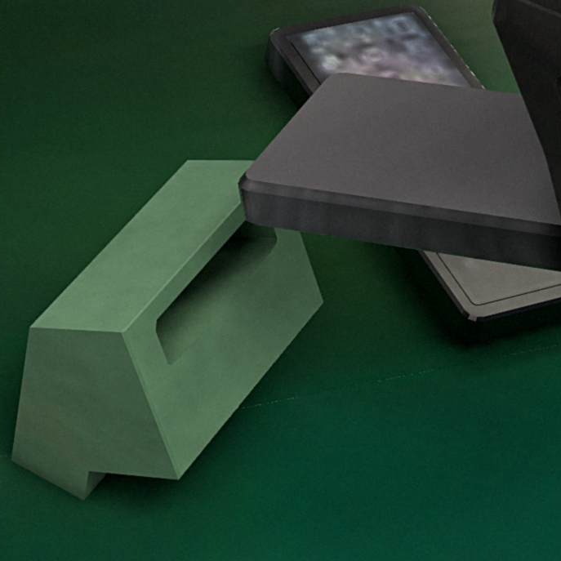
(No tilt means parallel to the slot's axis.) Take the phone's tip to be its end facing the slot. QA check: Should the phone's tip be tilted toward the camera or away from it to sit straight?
The tip should be tilted 7° away from the camera.

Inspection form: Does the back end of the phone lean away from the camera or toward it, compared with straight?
The back end leans 7° away from the camera.

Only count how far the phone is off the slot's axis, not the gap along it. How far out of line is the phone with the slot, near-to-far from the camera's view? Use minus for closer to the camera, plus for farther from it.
-4 mm

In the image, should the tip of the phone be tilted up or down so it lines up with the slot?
down

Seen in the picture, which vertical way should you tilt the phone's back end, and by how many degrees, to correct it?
Up, 7°

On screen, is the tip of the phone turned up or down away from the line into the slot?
up

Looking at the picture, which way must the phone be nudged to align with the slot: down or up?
Down

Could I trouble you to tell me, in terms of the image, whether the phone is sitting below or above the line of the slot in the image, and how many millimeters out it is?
Above, 33 mm
